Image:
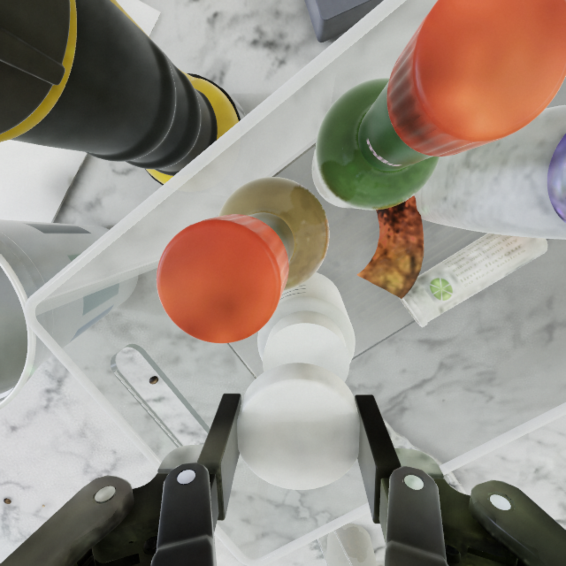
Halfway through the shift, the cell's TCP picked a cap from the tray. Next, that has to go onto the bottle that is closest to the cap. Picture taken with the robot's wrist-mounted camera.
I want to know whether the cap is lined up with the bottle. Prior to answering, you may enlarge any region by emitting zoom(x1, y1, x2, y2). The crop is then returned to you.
zoom(170, 250, 430, 510)
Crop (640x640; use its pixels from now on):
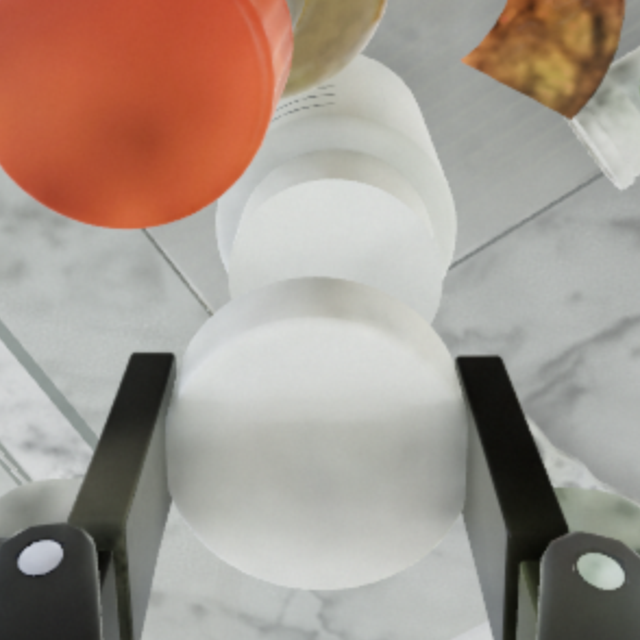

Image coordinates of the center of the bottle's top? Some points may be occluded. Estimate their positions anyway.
(334, 280)

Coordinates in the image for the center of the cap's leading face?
(316, 406)

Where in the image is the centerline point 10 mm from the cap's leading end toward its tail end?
(317, 446)

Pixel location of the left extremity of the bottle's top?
(227, 275)

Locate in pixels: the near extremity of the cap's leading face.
(320, 274)

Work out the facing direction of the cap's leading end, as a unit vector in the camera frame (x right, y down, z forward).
[0.04, -0.22, 0.97]

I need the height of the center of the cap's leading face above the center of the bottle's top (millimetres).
24.4

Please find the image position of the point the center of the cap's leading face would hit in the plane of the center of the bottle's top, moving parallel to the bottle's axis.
(320, 328)

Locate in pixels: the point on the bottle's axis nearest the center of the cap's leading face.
(333, 351)

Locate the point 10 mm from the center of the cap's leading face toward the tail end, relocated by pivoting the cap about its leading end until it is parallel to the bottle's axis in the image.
(314, 446)

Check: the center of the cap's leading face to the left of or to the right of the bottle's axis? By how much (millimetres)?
2.4 mm left

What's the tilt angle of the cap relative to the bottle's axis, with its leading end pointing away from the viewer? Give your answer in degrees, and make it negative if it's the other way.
0

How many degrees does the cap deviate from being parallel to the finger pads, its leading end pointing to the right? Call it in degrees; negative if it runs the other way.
0

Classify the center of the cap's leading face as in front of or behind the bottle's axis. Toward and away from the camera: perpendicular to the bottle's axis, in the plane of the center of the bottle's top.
behind
